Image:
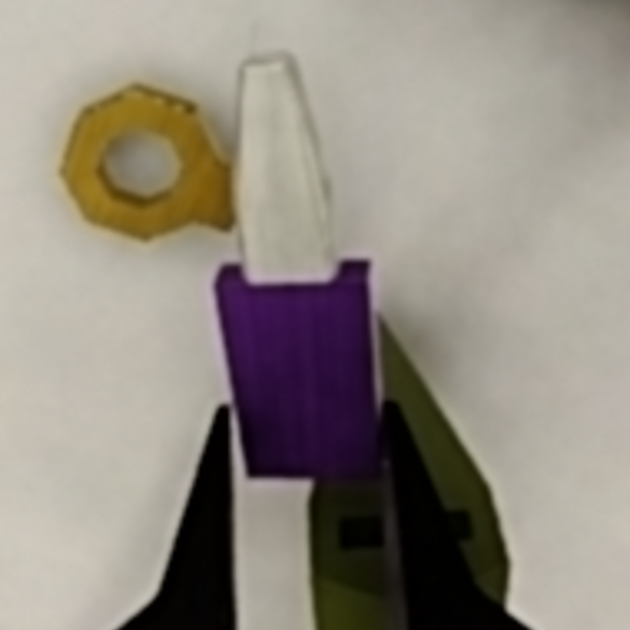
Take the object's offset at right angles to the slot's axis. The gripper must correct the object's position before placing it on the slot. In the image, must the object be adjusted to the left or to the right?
To the right
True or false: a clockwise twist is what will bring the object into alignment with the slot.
False
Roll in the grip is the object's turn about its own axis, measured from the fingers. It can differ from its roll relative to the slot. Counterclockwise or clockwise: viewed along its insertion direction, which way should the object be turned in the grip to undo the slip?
It should be turned counterclockwise in the grip.
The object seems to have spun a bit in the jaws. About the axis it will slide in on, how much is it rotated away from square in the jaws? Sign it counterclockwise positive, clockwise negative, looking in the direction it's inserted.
-8°
